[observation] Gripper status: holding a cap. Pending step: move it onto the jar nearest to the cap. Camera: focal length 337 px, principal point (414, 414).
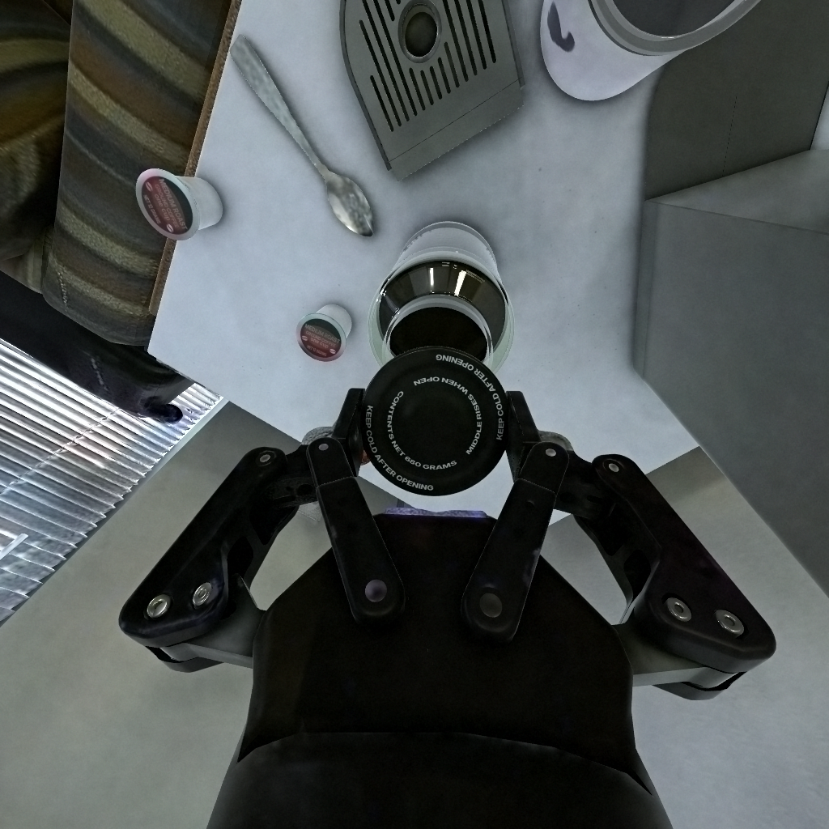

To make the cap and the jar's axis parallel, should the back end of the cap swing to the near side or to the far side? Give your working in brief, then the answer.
Leading end at (433, 420)
10 mm back along its center line: (434, 424)
If it were straight, that would be at (432, 434)
The difference has a component of 8.3 px to the near side
At about 1.81 px/mm, that's 8.3 / 1.81 = 4.6 mm
Its back end leans asin(4.6 / 10) = 27° that way, so its leading end points to the far side
Answer: Far side
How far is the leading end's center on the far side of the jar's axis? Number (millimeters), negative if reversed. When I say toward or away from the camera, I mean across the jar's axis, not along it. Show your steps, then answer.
Leading end at (433, 420), jar at (436, 358)
Gap along the axis ≈ 42.2 mm
Pushed straight on, it lands at (438, 375)
Its miss has a component of 16.9 px to the far side
Scale that way ≈ 1.62 px/mm
Offset = 16.9 / 1.62 = 10.4 mm
Answer: 10.4
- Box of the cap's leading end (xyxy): [361, 346, 507, 490]
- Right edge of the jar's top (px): (492, 363)
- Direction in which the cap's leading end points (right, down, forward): [0.04, -0.15, 0.99]
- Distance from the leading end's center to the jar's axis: 10.6 mm
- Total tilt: 27 deg
